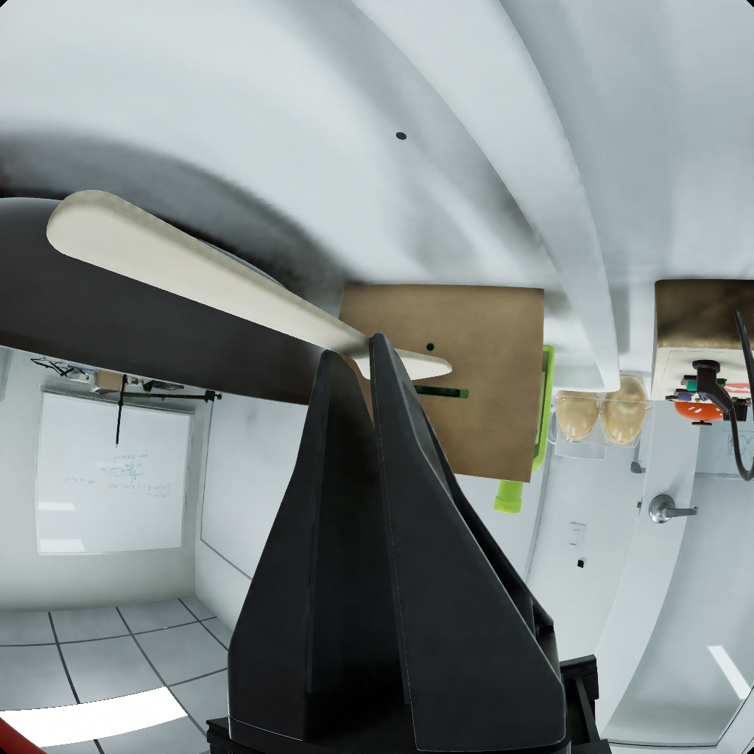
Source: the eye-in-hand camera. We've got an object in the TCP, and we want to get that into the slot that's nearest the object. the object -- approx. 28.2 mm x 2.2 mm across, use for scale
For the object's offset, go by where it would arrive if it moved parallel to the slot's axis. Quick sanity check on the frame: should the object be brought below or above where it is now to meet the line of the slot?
Below

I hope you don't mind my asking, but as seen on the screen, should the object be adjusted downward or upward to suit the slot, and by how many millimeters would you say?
Downward, 4.2 mm

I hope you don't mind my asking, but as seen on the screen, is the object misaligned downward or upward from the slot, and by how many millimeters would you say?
Upward, 4.2 mm

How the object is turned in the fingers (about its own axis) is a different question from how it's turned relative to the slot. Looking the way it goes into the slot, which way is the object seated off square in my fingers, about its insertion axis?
Clockwise

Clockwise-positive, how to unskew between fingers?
-7°

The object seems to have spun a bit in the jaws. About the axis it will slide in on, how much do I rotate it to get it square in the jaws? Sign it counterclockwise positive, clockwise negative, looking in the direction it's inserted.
7°

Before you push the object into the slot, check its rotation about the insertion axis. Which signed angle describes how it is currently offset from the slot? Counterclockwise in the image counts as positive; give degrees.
+13°

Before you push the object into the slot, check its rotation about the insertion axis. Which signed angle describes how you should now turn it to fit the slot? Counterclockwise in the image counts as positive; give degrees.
-13°

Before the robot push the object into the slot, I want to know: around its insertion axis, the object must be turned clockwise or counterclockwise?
Clockwise

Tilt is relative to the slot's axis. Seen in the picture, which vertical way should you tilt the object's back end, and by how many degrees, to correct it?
Up, 2°

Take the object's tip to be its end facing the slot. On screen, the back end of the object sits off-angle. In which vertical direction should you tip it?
Up

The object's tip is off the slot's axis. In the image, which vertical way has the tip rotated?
Up
